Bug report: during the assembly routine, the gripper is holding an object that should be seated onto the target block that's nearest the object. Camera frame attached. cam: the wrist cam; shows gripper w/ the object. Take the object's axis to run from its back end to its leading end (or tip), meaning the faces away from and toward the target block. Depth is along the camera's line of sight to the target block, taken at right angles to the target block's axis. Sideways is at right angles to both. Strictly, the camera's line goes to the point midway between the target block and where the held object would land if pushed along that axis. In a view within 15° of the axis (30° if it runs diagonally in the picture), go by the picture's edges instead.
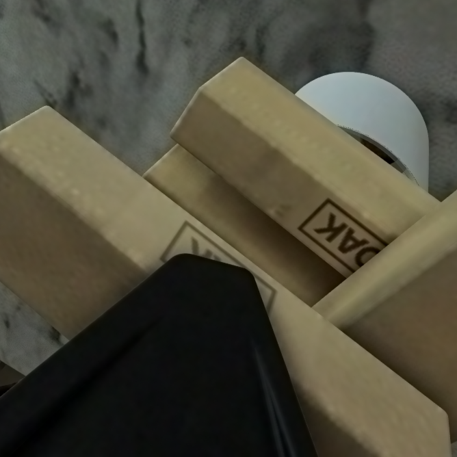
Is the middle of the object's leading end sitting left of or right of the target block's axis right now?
Left

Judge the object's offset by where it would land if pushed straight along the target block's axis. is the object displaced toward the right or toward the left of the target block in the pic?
toward the left

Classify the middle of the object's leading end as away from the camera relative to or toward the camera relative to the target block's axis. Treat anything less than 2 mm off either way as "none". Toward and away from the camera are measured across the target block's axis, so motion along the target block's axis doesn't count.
Away

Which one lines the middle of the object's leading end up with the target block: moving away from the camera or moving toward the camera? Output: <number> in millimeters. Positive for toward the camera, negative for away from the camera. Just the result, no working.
12.0

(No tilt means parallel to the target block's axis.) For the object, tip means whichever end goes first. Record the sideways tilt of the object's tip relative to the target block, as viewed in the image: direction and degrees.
Left, 3°

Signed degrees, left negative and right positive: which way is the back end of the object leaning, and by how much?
+3°

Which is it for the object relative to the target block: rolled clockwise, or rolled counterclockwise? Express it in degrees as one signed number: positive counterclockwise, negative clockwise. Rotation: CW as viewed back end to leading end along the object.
0

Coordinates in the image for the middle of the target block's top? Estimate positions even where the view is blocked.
(271, 182)

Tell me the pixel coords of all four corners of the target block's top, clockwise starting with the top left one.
(199, 84), (397, 235), (343, 280), (165, 137)

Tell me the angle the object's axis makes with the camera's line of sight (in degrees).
47

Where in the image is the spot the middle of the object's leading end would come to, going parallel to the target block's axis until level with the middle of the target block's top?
(239, 220)

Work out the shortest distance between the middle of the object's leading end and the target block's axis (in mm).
12.1
